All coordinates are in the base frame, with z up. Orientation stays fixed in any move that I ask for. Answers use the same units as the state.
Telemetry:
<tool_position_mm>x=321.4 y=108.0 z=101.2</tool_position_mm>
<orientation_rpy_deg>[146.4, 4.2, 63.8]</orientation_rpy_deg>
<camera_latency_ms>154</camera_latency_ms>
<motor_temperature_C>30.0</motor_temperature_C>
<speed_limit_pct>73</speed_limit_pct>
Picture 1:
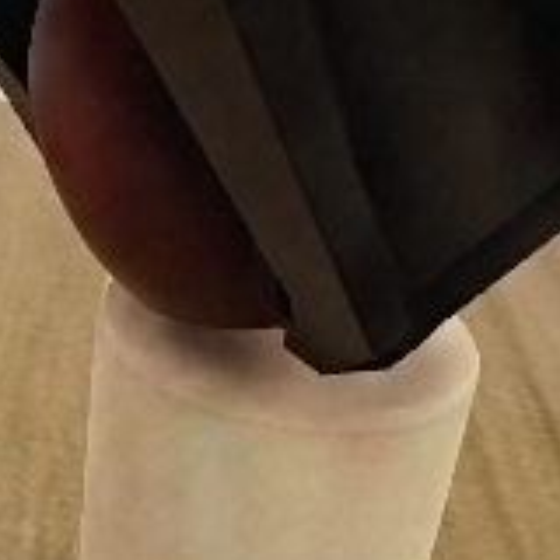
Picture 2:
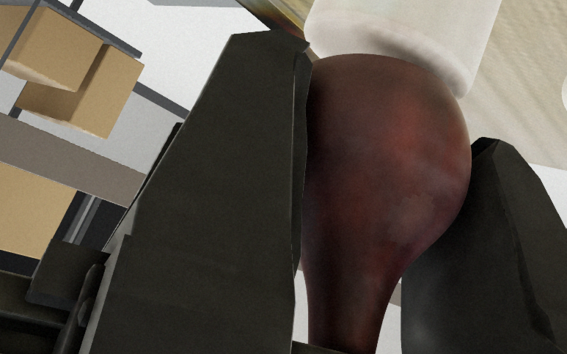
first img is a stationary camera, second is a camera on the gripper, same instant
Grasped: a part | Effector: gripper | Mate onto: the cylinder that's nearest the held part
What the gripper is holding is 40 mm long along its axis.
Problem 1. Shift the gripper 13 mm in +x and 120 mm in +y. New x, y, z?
x=334.4 y=228.0 z=101.2

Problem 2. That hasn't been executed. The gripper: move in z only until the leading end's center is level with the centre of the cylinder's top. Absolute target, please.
x=321.4 y=108.0 z=93.9
